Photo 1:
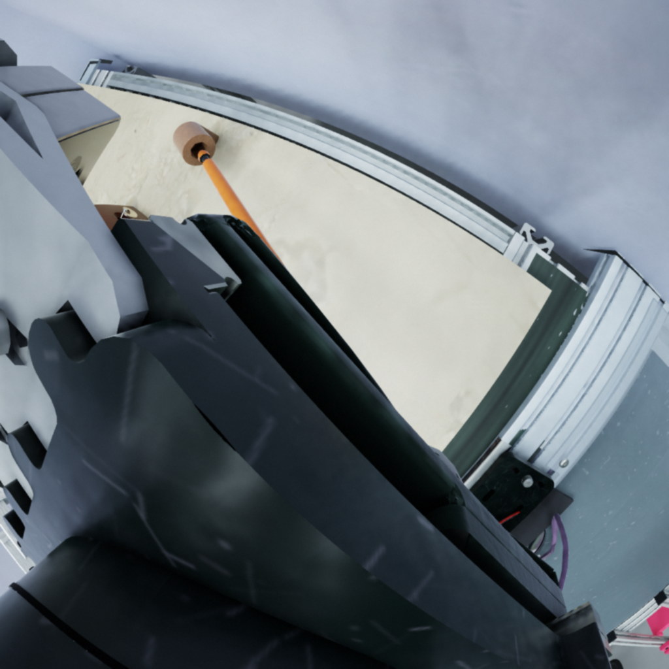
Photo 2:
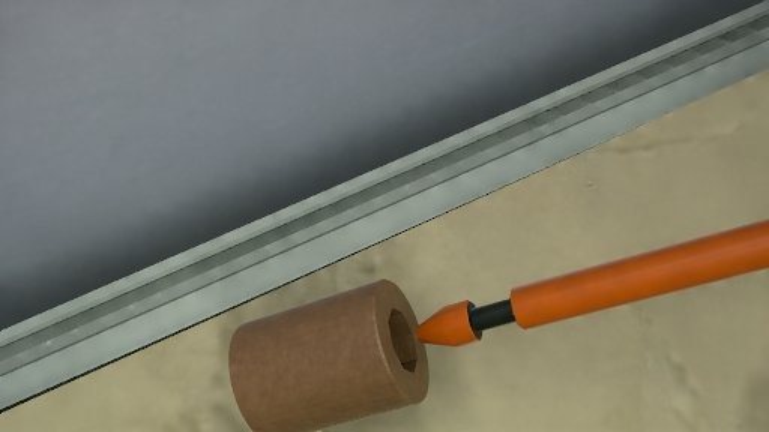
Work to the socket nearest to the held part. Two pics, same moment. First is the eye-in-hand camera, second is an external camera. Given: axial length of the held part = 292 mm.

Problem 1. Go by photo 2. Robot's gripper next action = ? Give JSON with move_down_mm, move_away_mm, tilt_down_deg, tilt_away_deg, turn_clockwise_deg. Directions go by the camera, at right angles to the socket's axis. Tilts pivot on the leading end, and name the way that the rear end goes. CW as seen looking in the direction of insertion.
{"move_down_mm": 0.2, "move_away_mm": -0.2, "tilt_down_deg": -2, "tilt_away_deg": 2, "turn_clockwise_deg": 0}
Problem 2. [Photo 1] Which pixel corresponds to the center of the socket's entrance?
(199, 150)
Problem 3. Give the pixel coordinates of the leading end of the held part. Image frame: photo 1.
(200, 151)
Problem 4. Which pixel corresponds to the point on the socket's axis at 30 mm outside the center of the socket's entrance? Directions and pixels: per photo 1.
(209, 164)
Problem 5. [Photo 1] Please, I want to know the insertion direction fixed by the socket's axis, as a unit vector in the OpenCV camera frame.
[-0.56, -0.74, 0.38]
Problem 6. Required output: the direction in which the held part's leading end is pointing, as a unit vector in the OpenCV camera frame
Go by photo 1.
[-0.52, -0.76, 0.40]
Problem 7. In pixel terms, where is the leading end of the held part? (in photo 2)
(418, 335)
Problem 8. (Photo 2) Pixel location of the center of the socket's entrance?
(403, 340)
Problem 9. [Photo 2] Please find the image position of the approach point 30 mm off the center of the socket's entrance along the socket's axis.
(526, 304)
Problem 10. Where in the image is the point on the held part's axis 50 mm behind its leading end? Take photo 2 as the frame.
(633, 279)
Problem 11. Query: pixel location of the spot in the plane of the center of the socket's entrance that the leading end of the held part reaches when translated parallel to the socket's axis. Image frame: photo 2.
(403, 339)
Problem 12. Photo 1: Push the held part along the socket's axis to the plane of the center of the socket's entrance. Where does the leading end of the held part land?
(199, 150)
